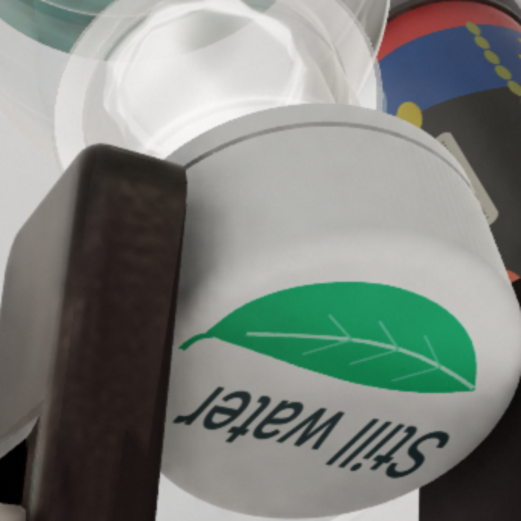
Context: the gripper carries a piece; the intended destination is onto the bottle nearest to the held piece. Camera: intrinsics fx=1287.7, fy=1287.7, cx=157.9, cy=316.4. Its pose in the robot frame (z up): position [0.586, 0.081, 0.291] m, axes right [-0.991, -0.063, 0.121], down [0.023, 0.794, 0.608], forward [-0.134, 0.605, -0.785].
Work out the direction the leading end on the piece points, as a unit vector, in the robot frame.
[-0.02, -0.07, -1.00]
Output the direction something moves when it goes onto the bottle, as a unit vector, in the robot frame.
[0.00, 0.00, -1.00]
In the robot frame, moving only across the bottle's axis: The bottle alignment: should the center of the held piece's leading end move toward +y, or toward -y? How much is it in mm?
2.9 mm -y
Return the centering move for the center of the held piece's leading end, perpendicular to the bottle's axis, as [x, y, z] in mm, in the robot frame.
[3.6, -2.9, 0.0]
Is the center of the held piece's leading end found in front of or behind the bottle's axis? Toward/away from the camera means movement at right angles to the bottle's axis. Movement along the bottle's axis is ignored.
Behind
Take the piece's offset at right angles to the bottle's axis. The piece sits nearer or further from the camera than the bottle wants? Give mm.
Further, 4.0 mm.
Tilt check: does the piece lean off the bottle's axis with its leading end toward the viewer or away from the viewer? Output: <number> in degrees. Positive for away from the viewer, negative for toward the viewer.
-3
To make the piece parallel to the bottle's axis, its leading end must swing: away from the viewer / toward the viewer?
Away
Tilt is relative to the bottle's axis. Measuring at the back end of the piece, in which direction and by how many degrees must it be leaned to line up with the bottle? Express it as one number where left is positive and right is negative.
-2°
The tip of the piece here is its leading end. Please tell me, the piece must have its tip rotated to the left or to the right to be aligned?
To the left.
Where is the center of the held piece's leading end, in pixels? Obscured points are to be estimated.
(292, 263)
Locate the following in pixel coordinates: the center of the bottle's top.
(249, 219)
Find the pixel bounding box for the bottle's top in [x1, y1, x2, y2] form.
[103, 85, 395, 334]
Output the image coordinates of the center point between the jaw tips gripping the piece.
(319, 254)
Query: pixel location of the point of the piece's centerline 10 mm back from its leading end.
(314, 341)
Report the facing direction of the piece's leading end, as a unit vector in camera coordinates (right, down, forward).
[-0.10, -0.66, 0.74]
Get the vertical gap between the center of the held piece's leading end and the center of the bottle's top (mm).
2.6
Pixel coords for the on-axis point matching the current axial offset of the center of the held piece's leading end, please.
(255, 235)
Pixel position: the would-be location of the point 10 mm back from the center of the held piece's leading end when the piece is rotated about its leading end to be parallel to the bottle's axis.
(317, 335)
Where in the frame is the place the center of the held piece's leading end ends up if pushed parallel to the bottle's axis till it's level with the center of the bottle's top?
(286, 246)
